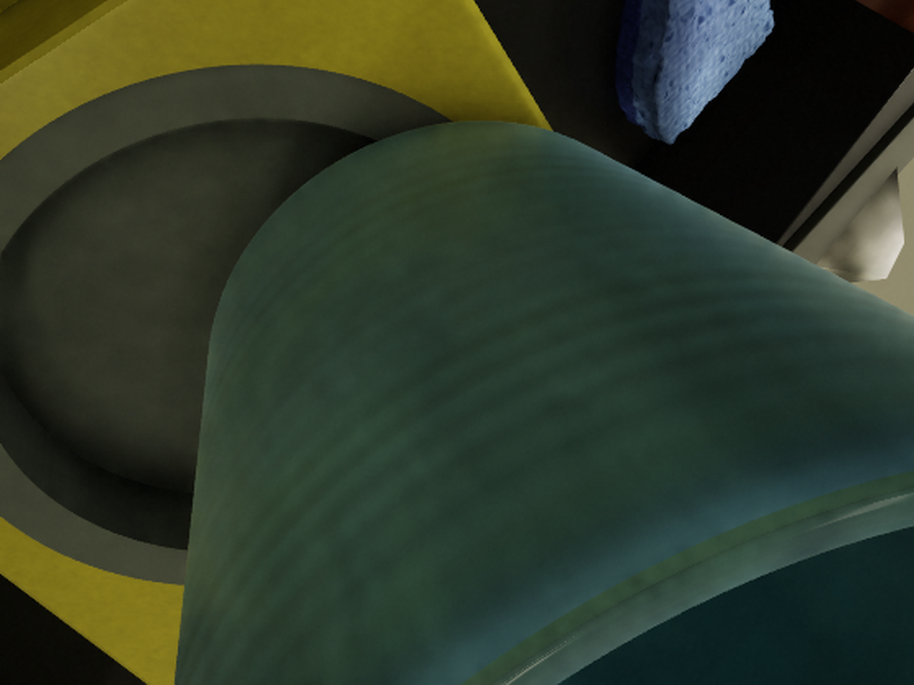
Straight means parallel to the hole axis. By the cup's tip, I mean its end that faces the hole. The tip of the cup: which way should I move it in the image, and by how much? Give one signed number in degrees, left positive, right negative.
-4°
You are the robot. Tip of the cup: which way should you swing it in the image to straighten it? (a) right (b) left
a
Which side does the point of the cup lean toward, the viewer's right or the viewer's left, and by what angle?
The viewer's left, 4°
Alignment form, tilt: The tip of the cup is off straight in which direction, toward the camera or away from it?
The tip is off straight by 5° away from the camera.
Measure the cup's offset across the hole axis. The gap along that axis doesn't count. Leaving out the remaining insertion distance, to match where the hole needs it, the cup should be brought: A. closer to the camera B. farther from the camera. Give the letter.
A
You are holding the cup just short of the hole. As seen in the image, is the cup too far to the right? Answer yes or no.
Yes
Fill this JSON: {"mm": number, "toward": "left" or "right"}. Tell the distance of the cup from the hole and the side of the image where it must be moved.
{"mm": 22, "toward": "left"}
